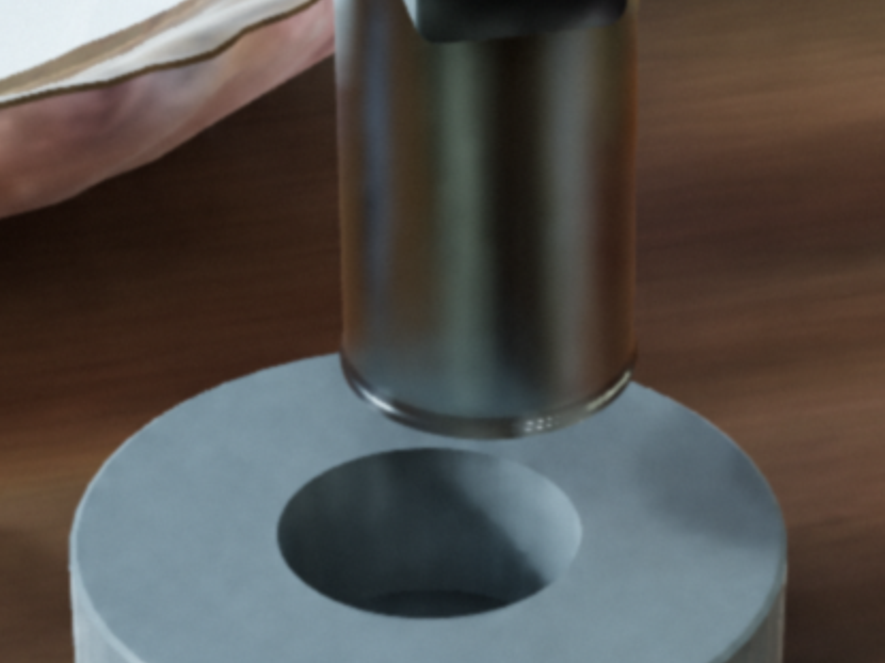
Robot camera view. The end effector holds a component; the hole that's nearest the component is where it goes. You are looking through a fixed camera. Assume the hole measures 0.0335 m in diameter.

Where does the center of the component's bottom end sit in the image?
(488, 356)

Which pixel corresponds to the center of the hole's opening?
(429, 530)

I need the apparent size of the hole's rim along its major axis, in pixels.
303 px

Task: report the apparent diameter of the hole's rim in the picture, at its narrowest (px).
170 px

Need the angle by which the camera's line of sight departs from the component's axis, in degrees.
56 deg

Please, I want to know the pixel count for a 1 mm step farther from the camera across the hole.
5.1

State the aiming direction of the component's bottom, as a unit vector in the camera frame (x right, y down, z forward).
[0.00, 0.83, 0.55]

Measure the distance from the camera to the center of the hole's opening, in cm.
48.6 cm

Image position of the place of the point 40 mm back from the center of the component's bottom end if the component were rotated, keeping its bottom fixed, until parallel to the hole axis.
(490, 35)

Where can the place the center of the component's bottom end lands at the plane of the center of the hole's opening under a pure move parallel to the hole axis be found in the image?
(488, 481)

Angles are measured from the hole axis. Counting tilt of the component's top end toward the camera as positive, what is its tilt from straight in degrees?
2°

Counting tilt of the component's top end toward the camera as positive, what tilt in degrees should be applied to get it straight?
-2°

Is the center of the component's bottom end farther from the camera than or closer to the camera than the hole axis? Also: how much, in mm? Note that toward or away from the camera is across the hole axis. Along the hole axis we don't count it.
farther, 9.7 mm

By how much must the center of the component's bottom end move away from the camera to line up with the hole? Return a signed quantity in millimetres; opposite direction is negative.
-9.7
